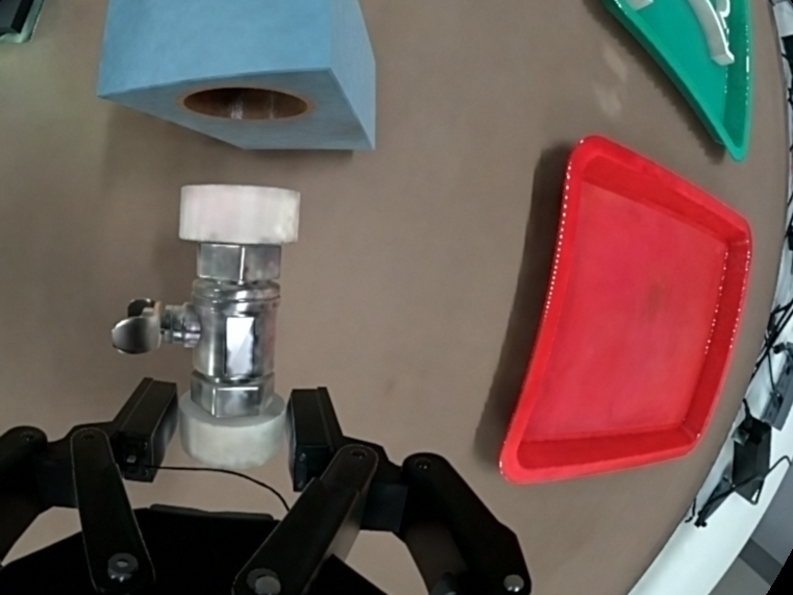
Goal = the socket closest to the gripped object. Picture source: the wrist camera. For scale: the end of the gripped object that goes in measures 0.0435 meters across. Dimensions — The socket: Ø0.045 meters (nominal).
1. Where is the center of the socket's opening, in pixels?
(245, 105)
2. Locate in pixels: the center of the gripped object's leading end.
(240, 189)
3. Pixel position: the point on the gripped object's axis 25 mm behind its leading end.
(237, 257)
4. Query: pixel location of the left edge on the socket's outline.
(183, 104)
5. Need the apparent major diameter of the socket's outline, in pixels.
125
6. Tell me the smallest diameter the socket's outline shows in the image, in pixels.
32
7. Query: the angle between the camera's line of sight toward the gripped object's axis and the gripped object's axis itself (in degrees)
86
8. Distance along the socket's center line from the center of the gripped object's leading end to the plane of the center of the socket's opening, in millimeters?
31.0 mm
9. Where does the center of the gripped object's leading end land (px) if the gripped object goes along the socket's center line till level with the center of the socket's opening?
(244, 108)
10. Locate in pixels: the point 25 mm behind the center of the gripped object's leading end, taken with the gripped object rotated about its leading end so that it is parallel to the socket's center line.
(238, 257)
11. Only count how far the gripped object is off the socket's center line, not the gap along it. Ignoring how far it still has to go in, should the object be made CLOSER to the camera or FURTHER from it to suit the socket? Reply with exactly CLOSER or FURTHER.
CLOSER
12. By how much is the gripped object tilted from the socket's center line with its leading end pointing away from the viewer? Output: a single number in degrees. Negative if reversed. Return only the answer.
+1
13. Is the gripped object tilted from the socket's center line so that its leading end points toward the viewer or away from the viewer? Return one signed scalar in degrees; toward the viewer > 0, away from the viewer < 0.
-1
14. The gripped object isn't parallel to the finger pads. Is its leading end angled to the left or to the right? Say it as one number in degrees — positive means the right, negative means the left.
+1
